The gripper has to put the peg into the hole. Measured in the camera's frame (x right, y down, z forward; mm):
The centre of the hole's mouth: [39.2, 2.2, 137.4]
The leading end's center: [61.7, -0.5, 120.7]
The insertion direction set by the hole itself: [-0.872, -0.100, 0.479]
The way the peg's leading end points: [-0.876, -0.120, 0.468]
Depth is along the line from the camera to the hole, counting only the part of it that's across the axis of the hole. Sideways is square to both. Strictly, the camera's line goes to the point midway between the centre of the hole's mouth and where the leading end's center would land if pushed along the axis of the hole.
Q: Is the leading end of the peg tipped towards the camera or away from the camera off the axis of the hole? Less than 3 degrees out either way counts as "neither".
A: neither
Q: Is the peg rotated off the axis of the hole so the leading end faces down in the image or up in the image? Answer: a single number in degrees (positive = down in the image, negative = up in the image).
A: -1
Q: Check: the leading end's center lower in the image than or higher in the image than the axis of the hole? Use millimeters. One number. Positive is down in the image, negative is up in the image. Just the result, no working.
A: -5.4
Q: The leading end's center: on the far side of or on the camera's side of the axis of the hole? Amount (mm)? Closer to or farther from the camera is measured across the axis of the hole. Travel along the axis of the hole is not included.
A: camera's side, 3.9 mm
